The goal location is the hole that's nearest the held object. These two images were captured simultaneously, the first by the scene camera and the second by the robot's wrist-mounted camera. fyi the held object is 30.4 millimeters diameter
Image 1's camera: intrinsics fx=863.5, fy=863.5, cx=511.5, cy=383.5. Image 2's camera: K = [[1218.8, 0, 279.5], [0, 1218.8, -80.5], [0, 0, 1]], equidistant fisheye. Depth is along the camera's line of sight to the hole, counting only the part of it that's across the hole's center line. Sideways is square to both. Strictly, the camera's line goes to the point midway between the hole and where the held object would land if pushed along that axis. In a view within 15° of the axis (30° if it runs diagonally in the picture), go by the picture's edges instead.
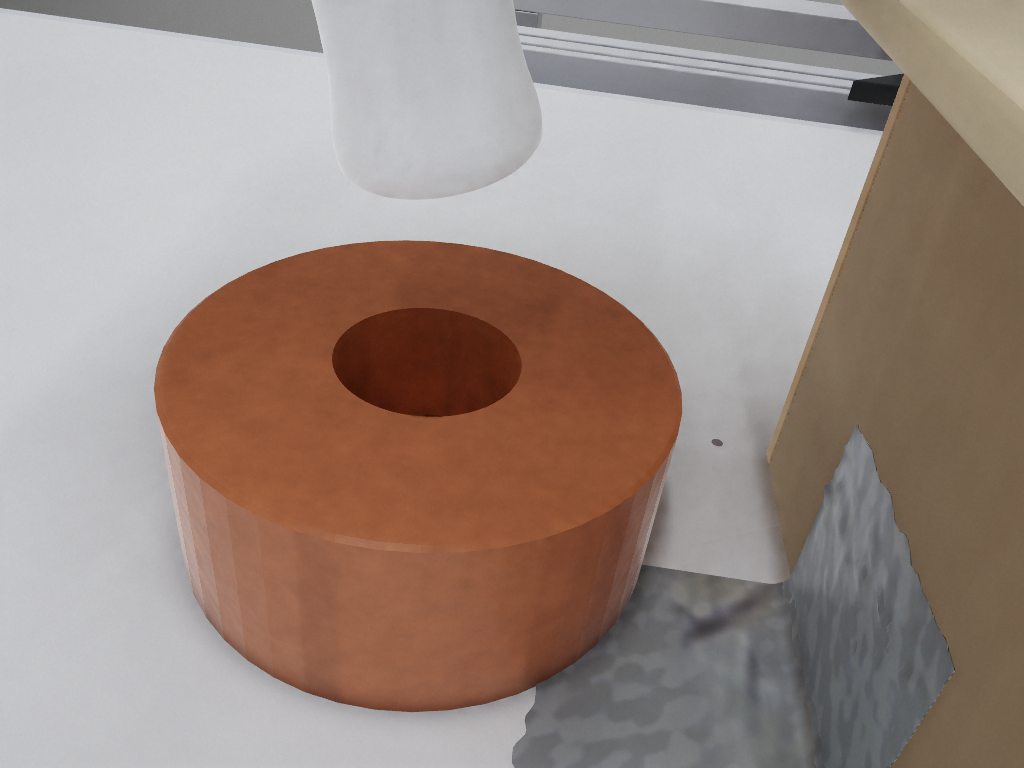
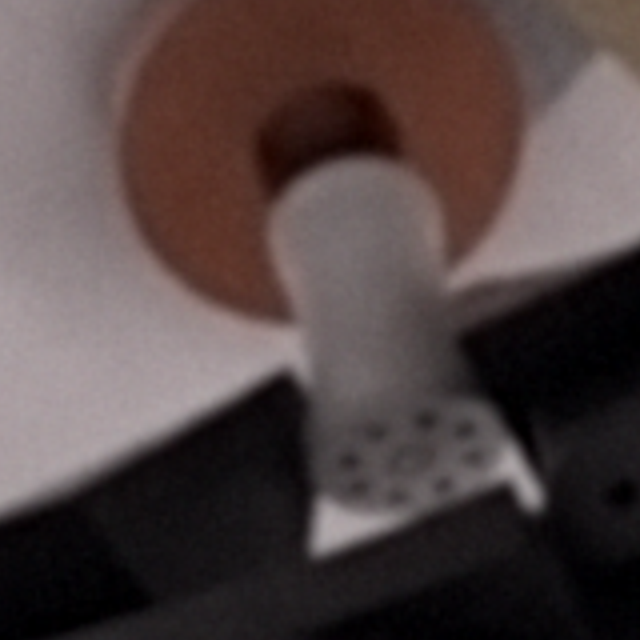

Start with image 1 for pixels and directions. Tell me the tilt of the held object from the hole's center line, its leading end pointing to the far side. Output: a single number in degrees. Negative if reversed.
6
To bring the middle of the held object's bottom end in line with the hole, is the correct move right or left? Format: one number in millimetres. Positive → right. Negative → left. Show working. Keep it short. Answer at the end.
Leading end at (441, 150), hole at (428, 357)
Gap along the axis ≈ 35.3 mm
Pushed straight in, it lands at (431, 347)
Its miss has a component of 2.5 px right
Scale that way ≈ 5.89 px/mm
Offset = 2.5 / 5.89 = 0.4 mm
Answer: -0.4
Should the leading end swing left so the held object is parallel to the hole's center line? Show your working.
Leading end at (441, 150)
20 mm back along its center line: (415, 12)
If it were straight, that would be at (449, 7)
The difference has a component of 33.4 px left
At about 7.56 px/mm, that's 33.4 / 7.56 = 4.4 mm
Its rear end leans asin(4.4 / 20) = 13° that way, so its leading end points right
Answer: Yes
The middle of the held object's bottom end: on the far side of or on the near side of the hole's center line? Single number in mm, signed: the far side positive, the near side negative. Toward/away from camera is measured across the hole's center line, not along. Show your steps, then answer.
Image 1: leading end at (441, 150), hole at (428, 357)
Image 2: leading end at (353, 221), hole at (328, 152)
Let g be the gap along the axis, d the offset away from image 1's camera, and s the offset to the right in image 1
s ≈ 0.4 mm
In image 1 it looks 30.7 mm out along the axis: 0.82 g + 0.57 d = 30.7
In image 2 it looks 13.2 mm out along the axis: 0.44 g - 0.75 d - 0.5 s = 13.2
Solving: g = 35.4 mm, d = 2.9 mm
Answer: 2.9
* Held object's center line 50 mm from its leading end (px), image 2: (404, 434)
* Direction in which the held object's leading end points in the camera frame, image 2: [-0.11, -0.45, 0.89]
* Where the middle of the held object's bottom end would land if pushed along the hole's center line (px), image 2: (317, 144)
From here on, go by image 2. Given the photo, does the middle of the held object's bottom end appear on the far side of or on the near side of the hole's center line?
Near side
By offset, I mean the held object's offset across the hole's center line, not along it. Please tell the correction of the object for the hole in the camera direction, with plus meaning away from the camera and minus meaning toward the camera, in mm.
+2.7 mm
